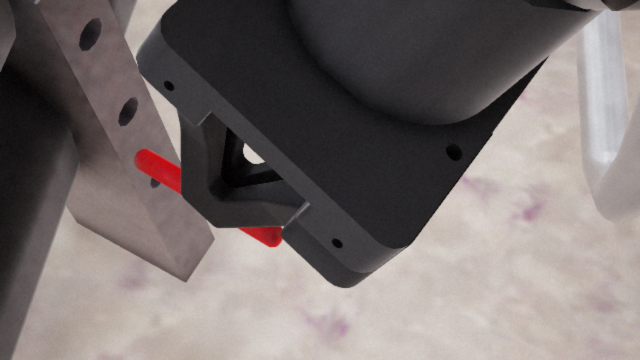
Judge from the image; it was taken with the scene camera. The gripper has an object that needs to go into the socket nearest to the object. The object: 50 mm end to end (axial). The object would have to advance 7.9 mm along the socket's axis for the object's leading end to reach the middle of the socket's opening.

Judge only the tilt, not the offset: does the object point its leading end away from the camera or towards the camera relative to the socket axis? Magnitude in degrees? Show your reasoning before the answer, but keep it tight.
Leading end at (137, 155)
30 mm back along its center line: (222, 205)
If it were straight, that would be at (226, 202)
The difference has a component of 2.0 px towards the camera
At about 1.29 px/mm, that's 2.0 / 1.29 = 1.6 mm
Its back end leans asin(1.6 / 30) = 3° that way, so its leading end points away from the camera
So: Away, 3°
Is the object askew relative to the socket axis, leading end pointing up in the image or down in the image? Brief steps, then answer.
Leading end at (137, 155)
30 mm back along its center line: (222, 205)
If it were straight, that would be at (226, 202)
The difference has a component of 4.9 px down in the image
At about 3.68 px/mm, that's 4.9 / 3.68 = 1.3 mm
Its back end leans asin(1.3 / 30) = 2° that way, so its leading end points up in the image
So: Up
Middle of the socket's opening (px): (128, 111)
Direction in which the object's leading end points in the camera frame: [-0.82, -0.46, 0.35]
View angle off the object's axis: 62°
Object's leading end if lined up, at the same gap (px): (151, 123)
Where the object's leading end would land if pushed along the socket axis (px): (114, 143)
